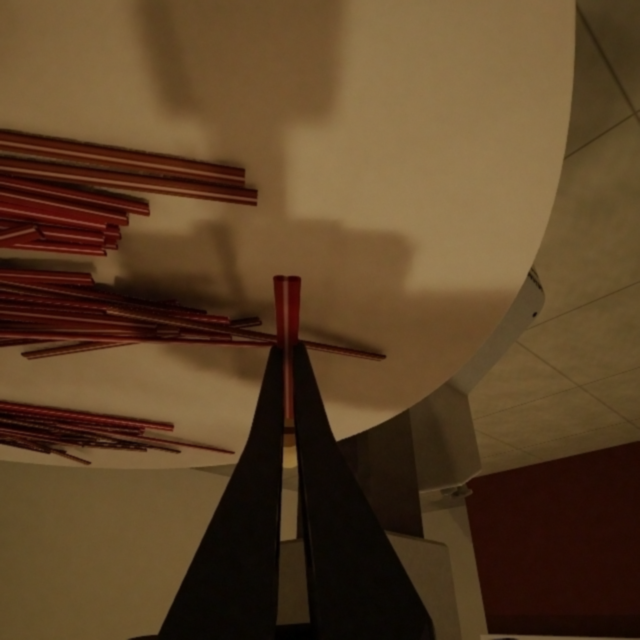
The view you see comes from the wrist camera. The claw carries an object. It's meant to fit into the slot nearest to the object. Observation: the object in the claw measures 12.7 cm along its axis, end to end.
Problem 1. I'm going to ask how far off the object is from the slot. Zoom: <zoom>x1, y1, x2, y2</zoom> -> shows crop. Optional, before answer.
<zoom>230, 380, 330, 480</zoom>
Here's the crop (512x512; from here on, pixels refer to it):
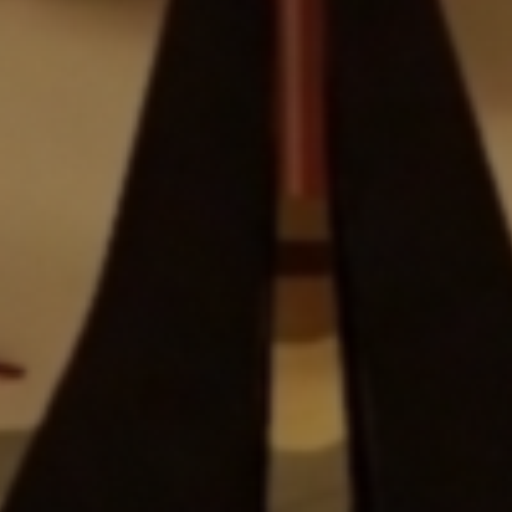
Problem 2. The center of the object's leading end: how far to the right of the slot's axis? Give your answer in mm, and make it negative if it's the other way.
0.2
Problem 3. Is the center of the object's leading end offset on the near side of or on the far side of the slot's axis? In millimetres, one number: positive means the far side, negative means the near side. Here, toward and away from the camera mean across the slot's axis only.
-1.9
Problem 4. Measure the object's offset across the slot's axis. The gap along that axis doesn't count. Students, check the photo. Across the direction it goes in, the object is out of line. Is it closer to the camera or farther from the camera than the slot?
Closer
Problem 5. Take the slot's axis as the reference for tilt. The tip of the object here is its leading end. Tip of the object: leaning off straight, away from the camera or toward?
Away
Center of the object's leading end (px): (298, 187)
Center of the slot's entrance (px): (298, 258)
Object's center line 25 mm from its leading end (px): (297, 117)
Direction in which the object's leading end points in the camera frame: [-0.06, 0.43, 0.90]
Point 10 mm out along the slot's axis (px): (297, 221)
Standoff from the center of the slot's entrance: 23.5 mm
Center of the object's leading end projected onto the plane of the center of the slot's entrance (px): (300, 276)
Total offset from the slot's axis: 1.9 mm
